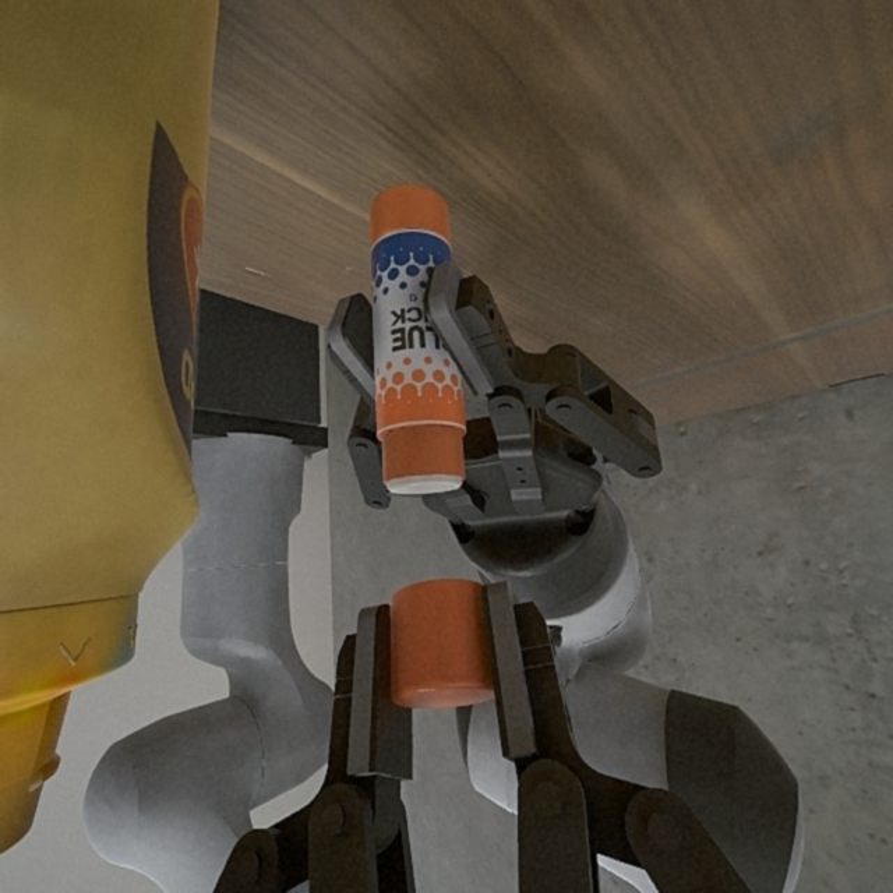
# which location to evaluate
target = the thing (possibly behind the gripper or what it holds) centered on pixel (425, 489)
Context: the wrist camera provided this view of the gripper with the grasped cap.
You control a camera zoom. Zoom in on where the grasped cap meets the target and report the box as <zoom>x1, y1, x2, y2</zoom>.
<zoom>330, 410, 660, 740</zoom>
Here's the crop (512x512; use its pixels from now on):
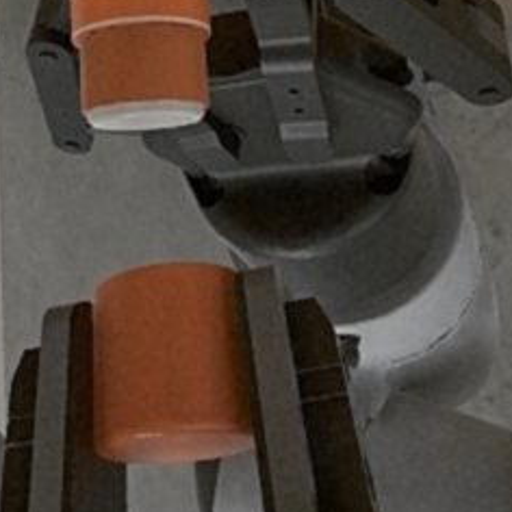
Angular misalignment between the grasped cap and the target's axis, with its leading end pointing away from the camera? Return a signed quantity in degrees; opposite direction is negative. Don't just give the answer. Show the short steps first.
If it were straight, the grasped cap would be seen about 96° from end-on
It's seen about 71° from end-on
Its rear end leans 96 - 71 = 25° nearer to the camera, so its leading end points further from the camera
Answer: 25
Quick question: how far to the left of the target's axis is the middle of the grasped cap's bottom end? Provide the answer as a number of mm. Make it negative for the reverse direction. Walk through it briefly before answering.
Leading end at [171, 292], target at [147, 123]
Gap along the axis ≈ 30.8 mm
Pushed straight on, it lands at [159, 117]
Its miss has a component of 11.9 px to the right
Scale that way ≈ 5.29 px/mm
Offset = 11.9 / 5.29 = 2.2 mm
Answer: -2.2
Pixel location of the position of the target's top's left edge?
[88, 127]
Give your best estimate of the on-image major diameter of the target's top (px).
117 px
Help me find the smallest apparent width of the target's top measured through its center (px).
15 px
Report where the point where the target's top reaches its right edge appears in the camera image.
[206, 119]
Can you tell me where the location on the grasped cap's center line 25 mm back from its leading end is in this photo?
[182, 452]
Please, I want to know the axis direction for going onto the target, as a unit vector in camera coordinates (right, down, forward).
[-0.08, -0.97, 0.21]
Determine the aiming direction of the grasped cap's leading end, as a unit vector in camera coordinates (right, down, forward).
[-0.08, -0.79, 0.60]
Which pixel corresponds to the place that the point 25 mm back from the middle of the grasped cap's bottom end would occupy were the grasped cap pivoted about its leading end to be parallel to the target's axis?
[182, 447]
